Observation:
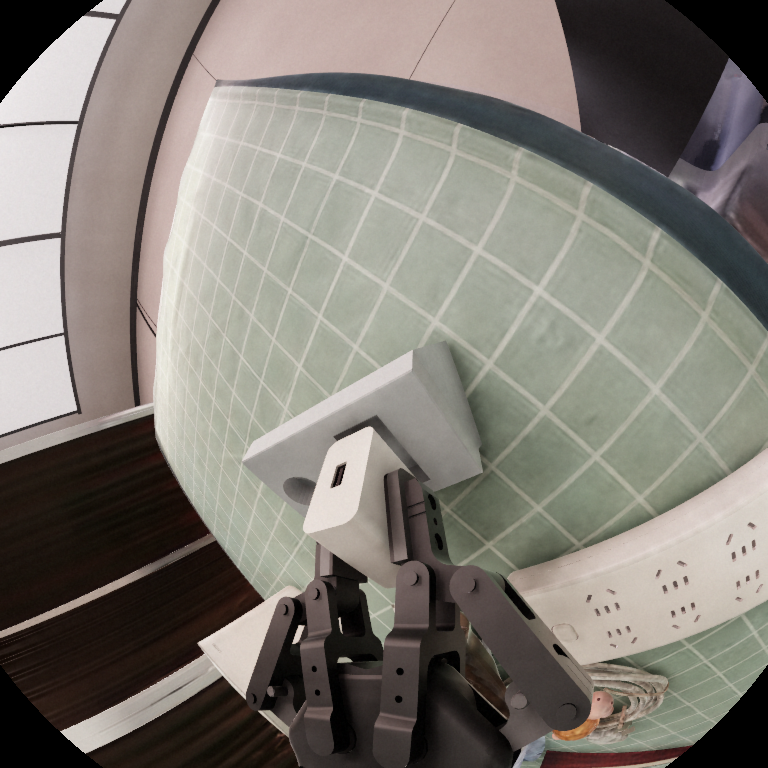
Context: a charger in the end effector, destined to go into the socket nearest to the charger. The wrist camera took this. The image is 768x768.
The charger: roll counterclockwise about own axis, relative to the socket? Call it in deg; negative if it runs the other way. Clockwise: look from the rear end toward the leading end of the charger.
0
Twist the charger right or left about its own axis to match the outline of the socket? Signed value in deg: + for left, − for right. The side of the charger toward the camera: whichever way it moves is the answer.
0
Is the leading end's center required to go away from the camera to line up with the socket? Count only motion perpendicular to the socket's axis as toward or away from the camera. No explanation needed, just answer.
yes
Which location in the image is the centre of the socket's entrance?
(383, 459)
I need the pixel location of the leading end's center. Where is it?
(382, 468)
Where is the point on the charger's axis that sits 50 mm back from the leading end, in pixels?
(369, 561)
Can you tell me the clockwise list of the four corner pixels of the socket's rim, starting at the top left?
(332, 436), (376, 414), (430, 479), (389, 495)
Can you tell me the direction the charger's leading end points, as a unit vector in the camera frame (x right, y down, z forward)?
[0.10, -0.51, 0.85]
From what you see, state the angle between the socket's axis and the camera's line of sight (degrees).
44 deg
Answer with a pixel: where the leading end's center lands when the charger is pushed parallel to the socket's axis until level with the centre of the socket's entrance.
(384, 455)
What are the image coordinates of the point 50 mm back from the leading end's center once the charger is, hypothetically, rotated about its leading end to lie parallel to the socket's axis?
(370, 561)
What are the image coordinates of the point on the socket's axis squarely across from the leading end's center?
(381, 473)
